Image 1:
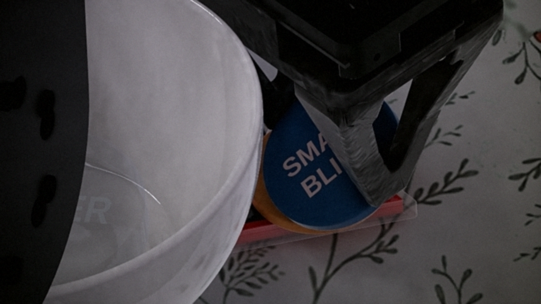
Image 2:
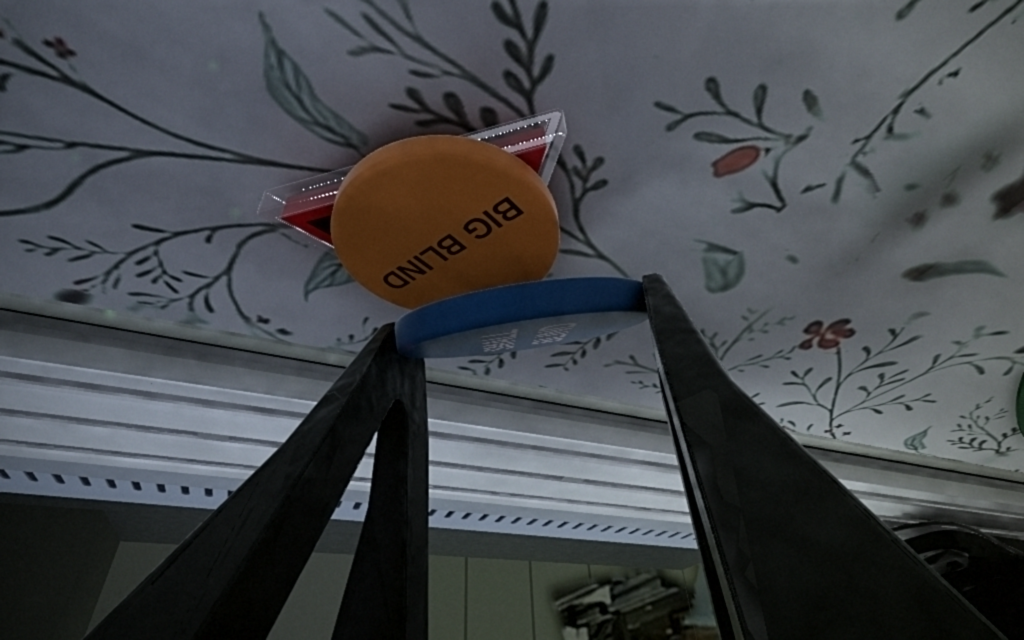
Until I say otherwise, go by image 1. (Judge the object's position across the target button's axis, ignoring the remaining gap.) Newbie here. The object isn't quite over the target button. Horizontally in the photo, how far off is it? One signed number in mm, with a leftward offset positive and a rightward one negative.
-6 mm

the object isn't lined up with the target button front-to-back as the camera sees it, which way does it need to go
back, away from the camera

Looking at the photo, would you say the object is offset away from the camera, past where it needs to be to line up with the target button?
No

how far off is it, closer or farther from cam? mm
closer, 14 mm

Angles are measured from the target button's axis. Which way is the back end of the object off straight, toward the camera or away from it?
Toward the camera, by 17.4°.

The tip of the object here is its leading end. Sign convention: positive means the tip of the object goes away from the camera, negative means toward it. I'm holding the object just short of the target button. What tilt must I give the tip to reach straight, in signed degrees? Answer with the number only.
-17.4

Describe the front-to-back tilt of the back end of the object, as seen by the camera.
Leaning toward the camera

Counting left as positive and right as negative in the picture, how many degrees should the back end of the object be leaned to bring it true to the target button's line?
-23.4°

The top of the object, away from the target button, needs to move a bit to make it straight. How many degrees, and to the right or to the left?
23.4° to the right
